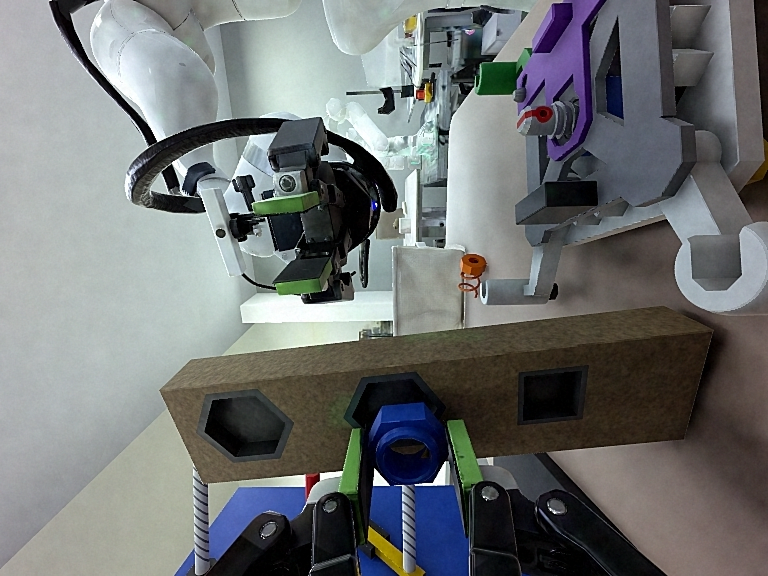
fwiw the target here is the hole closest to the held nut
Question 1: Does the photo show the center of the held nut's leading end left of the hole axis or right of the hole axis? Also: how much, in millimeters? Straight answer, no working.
right, 5.4 mm
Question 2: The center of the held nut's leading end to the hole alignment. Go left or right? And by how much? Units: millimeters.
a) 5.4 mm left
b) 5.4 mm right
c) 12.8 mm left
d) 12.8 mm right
a
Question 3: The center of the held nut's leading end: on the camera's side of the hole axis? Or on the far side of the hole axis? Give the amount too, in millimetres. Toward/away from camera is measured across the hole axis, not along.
far side, 2.8 mm
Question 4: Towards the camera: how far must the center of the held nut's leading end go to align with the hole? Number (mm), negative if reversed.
2.8
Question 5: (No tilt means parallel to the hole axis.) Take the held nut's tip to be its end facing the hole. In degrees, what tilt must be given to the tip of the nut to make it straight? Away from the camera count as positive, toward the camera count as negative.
-7°
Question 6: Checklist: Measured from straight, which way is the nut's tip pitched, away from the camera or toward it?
The tip is pitched 7° away from the camera.
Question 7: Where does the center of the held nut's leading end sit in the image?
[406, 434]
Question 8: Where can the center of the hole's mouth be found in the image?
[394, 412]
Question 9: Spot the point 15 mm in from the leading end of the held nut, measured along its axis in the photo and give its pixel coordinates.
[407, 458]
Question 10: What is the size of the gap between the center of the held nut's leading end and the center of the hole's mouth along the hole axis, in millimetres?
12.0 mm
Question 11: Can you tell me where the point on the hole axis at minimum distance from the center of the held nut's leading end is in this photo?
[395, 430]
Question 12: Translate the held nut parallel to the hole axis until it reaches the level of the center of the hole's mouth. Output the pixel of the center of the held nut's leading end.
[405, 416]
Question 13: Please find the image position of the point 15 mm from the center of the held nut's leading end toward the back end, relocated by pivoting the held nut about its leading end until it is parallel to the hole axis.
[408, 461]
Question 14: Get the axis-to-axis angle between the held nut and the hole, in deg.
7 degrees
